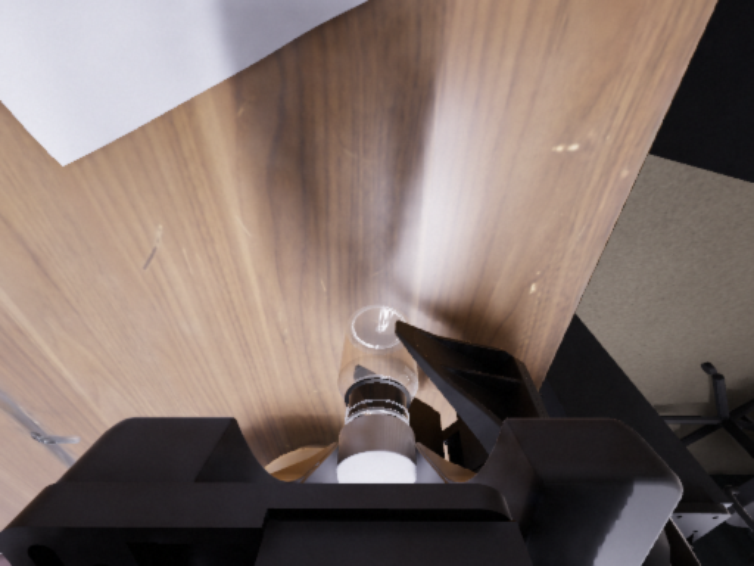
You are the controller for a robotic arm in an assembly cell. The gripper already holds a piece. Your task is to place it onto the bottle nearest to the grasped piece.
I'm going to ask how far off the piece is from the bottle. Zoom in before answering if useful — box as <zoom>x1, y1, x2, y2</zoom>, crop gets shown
<zoom>280, 330, 430, 480</zoom>
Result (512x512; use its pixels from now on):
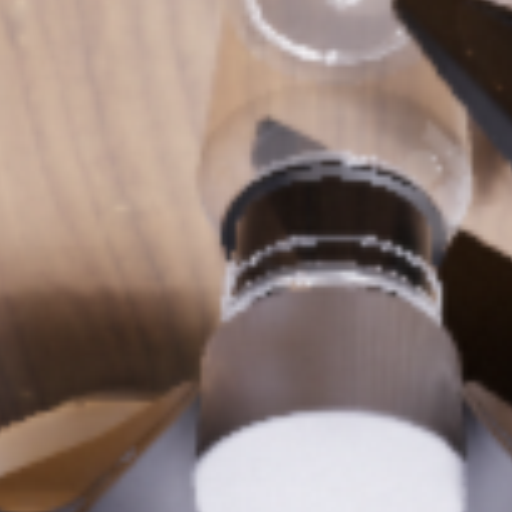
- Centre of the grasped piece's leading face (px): (336, 366)
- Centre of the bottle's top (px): (332, 340)
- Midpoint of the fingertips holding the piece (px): (323, 407)
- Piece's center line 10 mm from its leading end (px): (336, 435)
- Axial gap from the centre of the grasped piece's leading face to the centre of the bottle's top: 3.8 mm
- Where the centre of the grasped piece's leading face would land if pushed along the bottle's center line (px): (336, 342)
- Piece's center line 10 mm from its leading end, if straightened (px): (335, 437)

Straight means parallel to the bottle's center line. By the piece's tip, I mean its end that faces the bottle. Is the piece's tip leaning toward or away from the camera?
It's leaning away from the camera.

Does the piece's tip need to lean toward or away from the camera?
It needs to lean toward the camera.
